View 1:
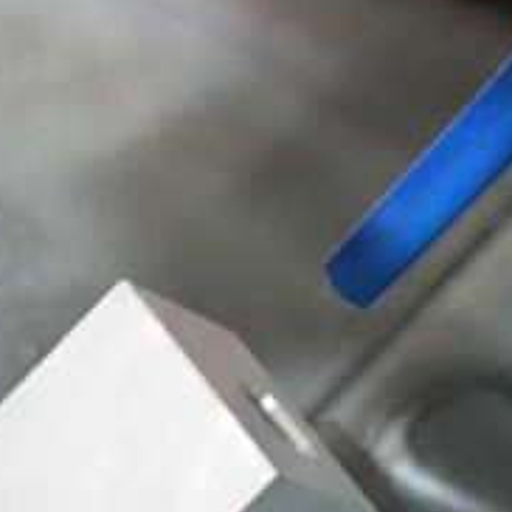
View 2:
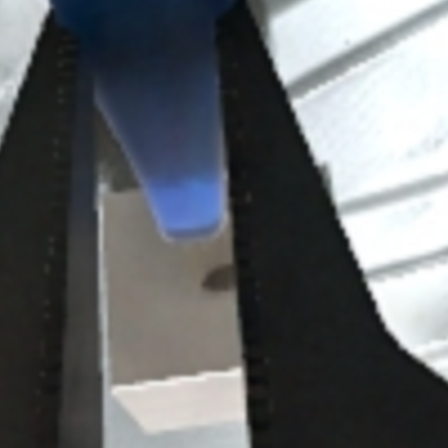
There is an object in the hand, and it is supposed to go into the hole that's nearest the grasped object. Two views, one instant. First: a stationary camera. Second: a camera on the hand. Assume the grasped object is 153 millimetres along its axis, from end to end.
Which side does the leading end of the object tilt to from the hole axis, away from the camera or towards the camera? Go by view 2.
away

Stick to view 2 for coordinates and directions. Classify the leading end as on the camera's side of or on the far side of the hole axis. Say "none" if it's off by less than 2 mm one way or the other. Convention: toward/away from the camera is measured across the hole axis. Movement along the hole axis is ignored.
none

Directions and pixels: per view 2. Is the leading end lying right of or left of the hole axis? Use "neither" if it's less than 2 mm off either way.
left

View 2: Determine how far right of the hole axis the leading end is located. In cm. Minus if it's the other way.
-0.53
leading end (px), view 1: (340, 293)
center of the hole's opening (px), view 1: (273, 414)
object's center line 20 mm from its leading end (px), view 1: (443, 184)
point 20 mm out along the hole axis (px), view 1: (380, 307)
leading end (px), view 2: (192, 224)
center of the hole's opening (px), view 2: (236, 249)
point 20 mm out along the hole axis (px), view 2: (228, 207)
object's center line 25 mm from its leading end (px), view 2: (182, 179)
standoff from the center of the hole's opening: 1.72 cm
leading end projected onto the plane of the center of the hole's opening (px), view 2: (202, 258)
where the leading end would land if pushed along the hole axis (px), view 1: (249, 385)
